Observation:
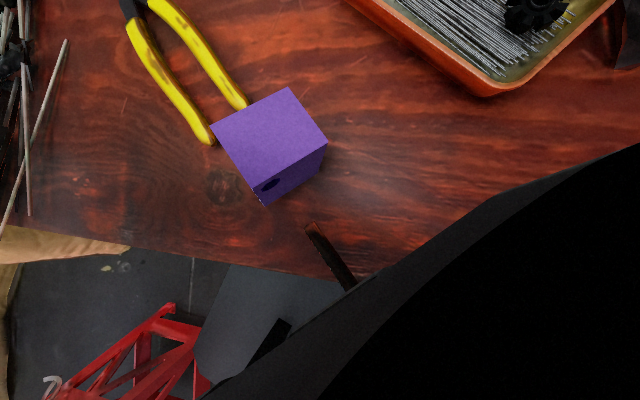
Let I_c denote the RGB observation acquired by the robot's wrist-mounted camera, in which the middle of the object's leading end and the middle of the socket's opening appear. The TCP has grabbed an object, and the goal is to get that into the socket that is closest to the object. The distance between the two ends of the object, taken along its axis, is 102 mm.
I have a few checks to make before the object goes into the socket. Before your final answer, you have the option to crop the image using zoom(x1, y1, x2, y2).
zoom(260, 160, 380, 280)
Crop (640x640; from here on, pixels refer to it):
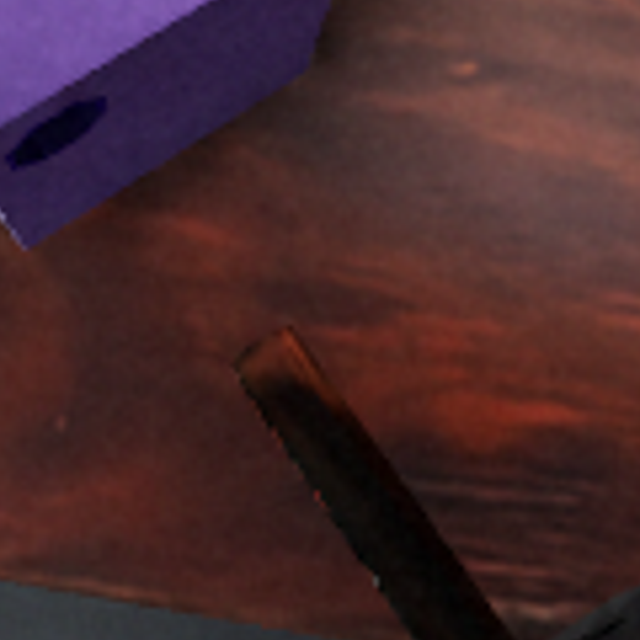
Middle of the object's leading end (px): [261, 349]
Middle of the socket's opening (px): [58, 133]
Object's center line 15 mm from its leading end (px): [348, 474]
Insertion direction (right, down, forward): [-0.58, -0.81, 0.10]
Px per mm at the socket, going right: 10.6
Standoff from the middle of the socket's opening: 27.7 mm
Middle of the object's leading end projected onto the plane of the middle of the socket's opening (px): [106, 126]
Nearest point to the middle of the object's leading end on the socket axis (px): [223, 372]

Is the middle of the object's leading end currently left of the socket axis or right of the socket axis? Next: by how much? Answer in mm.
4.3 mm right

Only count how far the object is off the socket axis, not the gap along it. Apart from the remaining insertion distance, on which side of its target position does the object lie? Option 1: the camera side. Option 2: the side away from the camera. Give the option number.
2

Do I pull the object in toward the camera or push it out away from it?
Pull it in toward the camera, 7.2 mm.

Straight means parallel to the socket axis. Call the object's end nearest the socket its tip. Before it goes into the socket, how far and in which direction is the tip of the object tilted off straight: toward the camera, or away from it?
14.3° away from the camera

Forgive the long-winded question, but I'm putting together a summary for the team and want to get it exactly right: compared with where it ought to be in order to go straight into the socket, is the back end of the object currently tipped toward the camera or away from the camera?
Toward
